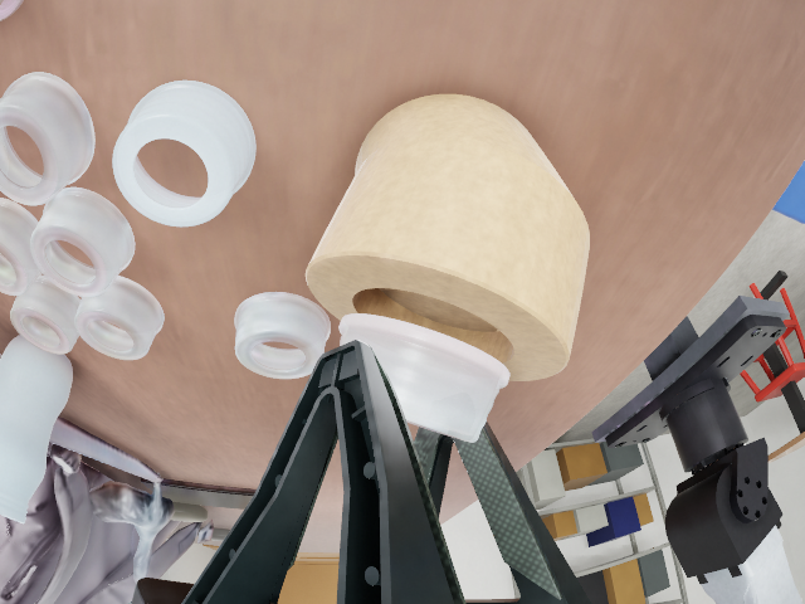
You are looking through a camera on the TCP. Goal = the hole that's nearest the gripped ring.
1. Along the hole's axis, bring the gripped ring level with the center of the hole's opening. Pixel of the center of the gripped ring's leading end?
(433, 326)
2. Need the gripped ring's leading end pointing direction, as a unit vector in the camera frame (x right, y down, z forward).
[0.33, -0.90, 0.28]
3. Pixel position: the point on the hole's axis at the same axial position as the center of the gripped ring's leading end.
(423, 354)
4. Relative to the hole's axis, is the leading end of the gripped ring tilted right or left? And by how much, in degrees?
1° left
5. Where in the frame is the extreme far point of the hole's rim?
(424, 352)
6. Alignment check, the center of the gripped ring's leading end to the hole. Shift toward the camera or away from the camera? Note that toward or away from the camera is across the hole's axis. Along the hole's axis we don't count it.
away
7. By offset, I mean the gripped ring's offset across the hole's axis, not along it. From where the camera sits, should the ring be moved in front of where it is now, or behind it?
behind
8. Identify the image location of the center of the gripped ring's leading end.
(425, 349)
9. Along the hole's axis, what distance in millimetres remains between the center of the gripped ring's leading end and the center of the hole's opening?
7 mm
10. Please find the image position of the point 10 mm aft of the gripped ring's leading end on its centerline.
(411, 387)
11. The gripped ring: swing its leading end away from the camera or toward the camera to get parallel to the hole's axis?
away
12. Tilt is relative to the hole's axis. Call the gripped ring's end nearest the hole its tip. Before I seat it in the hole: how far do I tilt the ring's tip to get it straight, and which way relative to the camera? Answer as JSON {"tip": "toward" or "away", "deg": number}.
{"tip": "away", "deg": 4}
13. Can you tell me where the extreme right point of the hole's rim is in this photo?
(510, 359)
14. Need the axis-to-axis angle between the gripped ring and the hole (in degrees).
4
